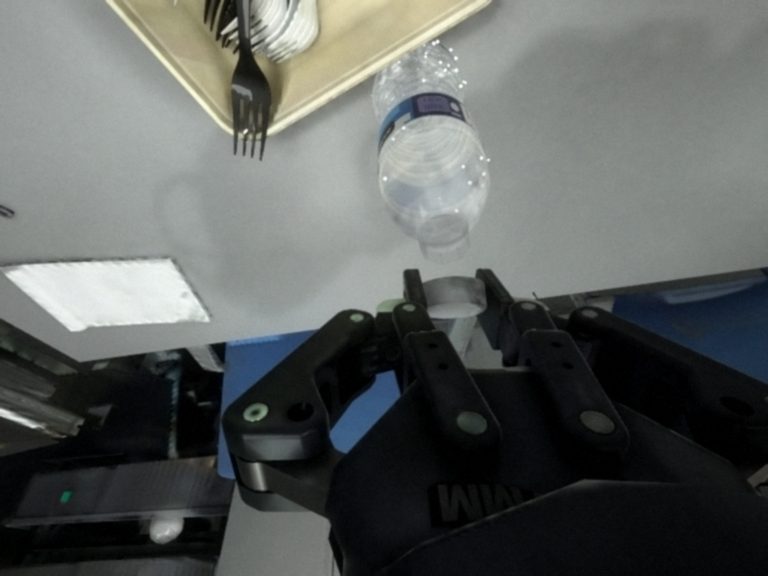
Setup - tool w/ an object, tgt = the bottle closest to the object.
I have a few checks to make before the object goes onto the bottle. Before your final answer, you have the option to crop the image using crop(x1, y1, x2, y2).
crop(390, 200, 530, 340)
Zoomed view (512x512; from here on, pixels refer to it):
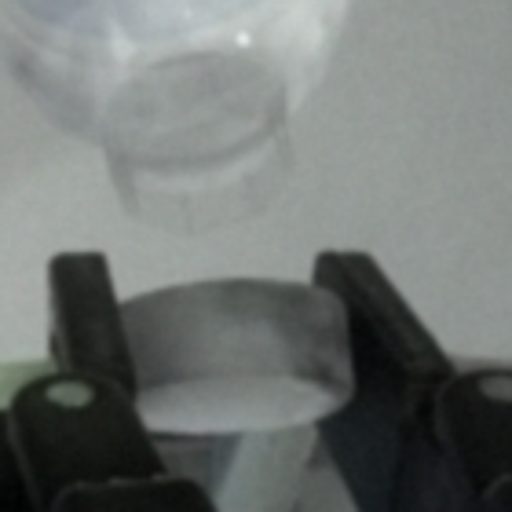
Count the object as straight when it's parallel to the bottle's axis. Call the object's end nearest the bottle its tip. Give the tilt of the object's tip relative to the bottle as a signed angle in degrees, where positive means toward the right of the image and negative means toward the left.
+5°
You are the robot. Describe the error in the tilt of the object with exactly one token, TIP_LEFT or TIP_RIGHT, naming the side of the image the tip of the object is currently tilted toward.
TIP_RIGHT
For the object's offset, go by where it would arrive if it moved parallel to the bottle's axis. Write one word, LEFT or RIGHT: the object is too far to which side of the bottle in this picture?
LEFT
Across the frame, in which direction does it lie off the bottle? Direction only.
left
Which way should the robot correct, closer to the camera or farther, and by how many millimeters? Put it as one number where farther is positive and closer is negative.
-4.5 mm
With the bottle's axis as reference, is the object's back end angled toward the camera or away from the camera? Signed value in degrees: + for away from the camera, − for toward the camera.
23
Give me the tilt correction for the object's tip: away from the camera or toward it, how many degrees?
Away from the camera, 23°
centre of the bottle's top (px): (202, 171)
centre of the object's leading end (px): (219, 314)
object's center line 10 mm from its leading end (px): (225, 393)
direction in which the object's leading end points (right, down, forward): [-0.02, -0.96, 0.29]
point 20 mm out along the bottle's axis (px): (224, 287)
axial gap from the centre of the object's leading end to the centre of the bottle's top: 20.2 mm
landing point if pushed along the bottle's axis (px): (198, 197)
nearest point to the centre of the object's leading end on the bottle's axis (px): (224, 288)
